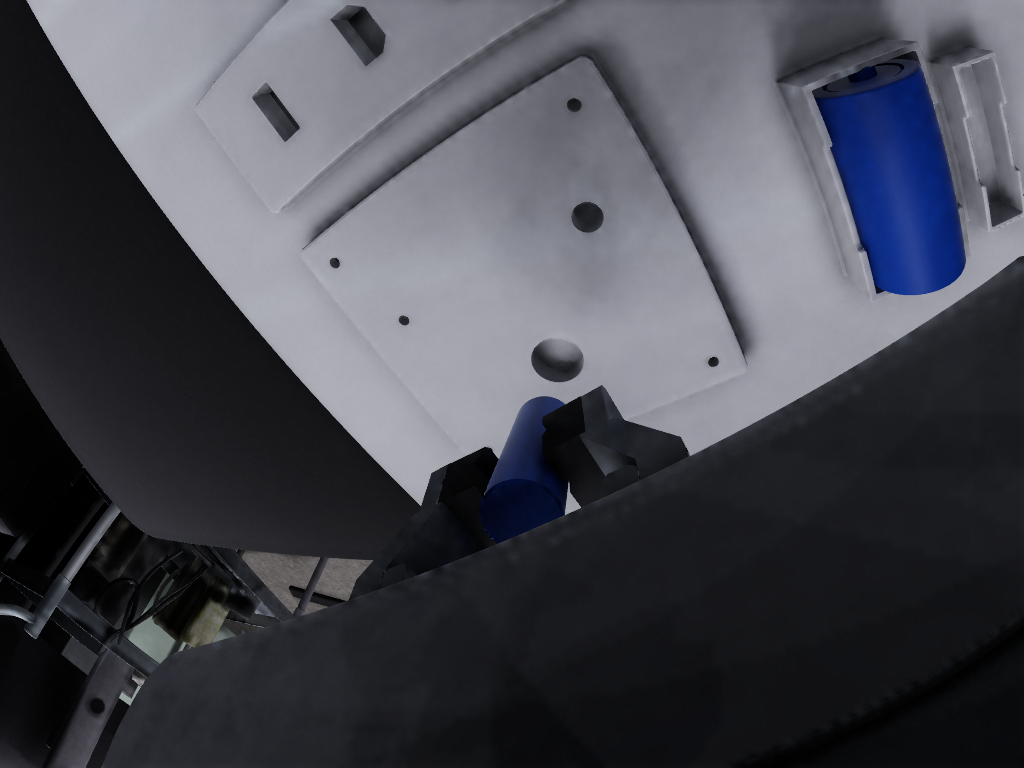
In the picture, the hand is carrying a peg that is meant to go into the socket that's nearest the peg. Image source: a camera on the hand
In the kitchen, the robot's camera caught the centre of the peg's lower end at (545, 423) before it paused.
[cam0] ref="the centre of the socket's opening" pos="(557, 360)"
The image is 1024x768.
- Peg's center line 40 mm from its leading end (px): (527, 494)
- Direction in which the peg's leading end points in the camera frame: [0.15, -0.29, 0.95]
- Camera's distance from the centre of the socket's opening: 16.8 cm
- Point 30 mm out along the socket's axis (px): (548, 419)
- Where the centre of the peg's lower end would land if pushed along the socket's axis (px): (556, 356)
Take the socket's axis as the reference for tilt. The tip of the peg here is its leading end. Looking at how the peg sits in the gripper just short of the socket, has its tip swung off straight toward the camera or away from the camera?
Its tip has swung 19° away from the camera.
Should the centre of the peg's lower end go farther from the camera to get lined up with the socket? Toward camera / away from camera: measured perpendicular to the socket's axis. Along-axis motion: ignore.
Yes
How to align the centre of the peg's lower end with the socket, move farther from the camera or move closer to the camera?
Farther
